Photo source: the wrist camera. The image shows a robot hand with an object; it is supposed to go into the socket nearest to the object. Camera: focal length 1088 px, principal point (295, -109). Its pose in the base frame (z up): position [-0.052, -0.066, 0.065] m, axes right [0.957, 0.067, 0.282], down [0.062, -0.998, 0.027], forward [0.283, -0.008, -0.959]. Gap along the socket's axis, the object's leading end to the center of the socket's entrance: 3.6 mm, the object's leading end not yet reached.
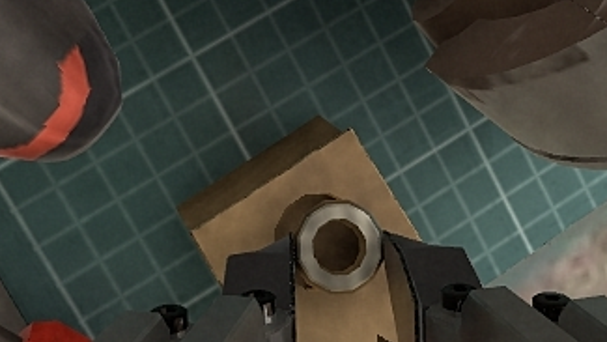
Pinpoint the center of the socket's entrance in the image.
(320, 241)

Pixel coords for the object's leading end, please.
(336, 246)

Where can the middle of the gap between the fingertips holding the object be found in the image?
(337, 242)

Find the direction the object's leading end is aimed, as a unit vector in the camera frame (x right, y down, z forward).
[-0.01, 0.31, 0.95]

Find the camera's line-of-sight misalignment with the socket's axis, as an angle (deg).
7°

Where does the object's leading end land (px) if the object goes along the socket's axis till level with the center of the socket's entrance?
(334, 246)

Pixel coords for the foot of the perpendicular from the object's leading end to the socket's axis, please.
(322, 242)

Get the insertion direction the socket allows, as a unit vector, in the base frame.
[0.20, -0.29, -0.93]

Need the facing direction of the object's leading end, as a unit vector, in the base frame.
[0.28, -0.32, -0.91]

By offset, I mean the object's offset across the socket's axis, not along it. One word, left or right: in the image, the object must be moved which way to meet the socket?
left

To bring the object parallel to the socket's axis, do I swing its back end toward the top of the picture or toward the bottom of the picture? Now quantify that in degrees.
Down, 2°

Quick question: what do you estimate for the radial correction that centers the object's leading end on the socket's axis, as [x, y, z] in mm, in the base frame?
[-2.9, 0.8, -0.9]

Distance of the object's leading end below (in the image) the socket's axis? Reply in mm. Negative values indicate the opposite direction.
0.9

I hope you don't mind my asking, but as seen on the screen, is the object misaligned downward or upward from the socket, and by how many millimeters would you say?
Downward, 0.9 mm
